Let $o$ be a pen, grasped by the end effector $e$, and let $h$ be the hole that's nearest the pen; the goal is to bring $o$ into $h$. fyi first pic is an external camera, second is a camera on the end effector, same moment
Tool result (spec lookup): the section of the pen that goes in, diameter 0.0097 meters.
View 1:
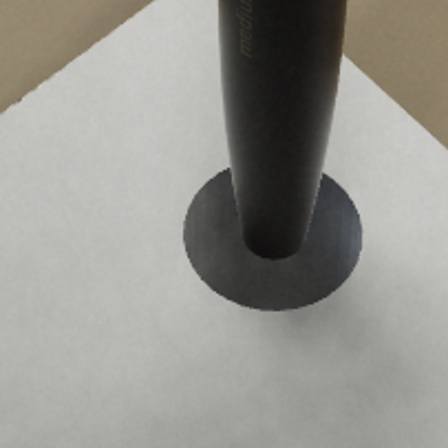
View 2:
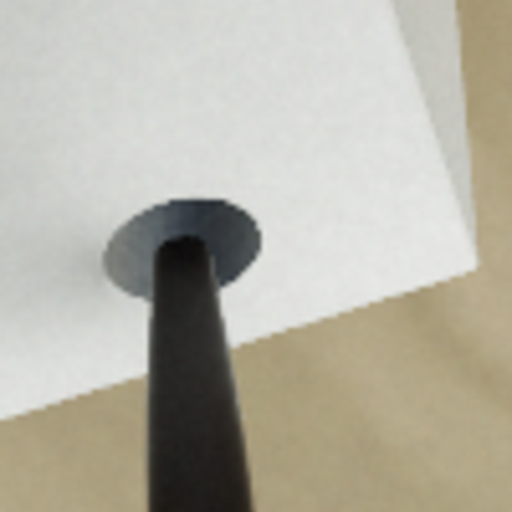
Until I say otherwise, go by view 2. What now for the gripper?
It's lined up and straight, so push it straight in.
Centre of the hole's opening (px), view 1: (273, 234)
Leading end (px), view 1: (274, 232)
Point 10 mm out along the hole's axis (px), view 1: (277, 167)
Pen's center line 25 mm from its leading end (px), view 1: (280, 55)
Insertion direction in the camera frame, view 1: [-0.03, 0.52, 0.85]
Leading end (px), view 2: (181, 255)
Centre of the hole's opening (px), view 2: (181, 251)
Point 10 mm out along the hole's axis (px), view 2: (186, 346)
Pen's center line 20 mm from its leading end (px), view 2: (195, 445)
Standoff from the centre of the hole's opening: 0.03 cm
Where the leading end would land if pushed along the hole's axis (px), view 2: (181, 252)
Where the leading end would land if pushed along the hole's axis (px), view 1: (274, 234)
